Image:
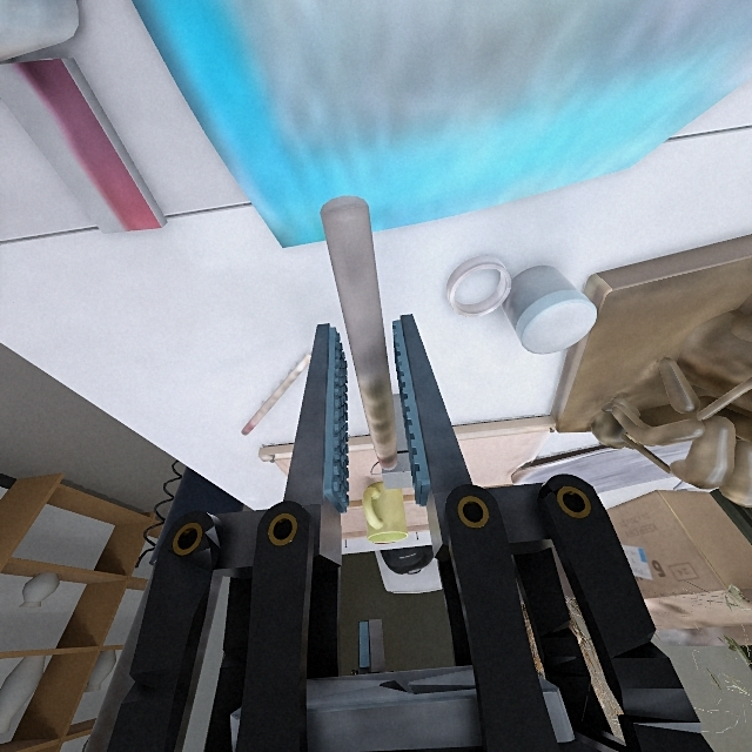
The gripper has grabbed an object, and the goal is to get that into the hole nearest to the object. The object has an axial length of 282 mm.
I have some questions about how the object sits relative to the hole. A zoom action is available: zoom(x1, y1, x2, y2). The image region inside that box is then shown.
zoom(330, 360, 470, 500)
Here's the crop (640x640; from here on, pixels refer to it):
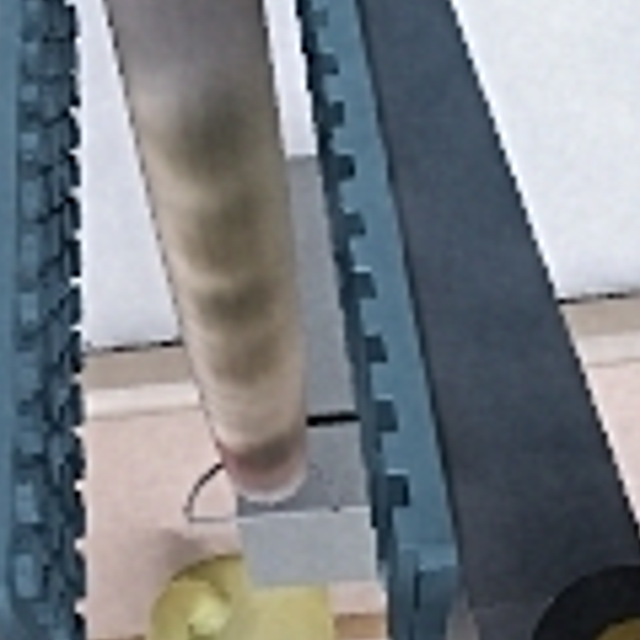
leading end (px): (266, 516)
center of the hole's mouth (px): (345, 417)
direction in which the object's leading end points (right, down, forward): [0.08, 0.50, 0.86]
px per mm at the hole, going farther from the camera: 3.8
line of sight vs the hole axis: 26°

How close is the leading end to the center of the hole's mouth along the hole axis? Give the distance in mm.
Unclear at this size: probably 0 to 9 mm. A closer look would settle it.
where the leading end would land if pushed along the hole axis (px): (266, 518)
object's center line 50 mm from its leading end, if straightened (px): (249, 419)
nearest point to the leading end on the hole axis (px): (344, 415)

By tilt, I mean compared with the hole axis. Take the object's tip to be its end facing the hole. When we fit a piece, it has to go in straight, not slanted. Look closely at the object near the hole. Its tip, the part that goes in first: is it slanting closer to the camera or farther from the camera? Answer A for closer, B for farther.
B

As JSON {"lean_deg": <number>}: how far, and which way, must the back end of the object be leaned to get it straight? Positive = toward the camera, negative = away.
{"lean_deg": -11}

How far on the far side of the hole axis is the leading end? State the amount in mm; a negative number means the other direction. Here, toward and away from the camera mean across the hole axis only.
-23

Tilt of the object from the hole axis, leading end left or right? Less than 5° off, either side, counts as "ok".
ok
